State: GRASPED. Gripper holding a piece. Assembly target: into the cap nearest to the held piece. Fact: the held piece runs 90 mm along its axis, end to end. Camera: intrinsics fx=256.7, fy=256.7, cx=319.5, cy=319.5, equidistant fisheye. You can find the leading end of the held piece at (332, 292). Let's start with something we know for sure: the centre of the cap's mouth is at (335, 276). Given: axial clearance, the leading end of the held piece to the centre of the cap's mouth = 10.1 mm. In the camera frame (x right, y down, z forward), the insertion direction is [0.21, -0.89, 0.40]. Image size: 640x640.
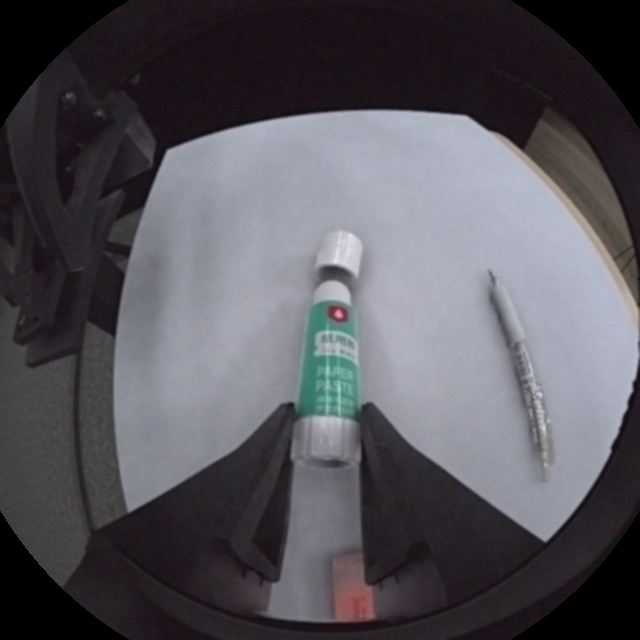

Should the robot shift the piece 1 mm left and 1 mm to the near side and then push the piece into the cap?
Not yet. Swing the piece's tail end 7 degrees left and 19 degrees to the far side, pivoting on its leading end. Then make that move, and push it straight in.
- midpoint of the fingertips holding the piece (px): (327, 415)
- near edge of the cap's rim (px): (337, 266)
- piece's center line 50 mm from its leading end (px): (329, 370)
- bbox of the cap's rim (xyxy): [317, 265, 353, 287]
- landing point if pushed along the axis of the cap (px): (335, 278)
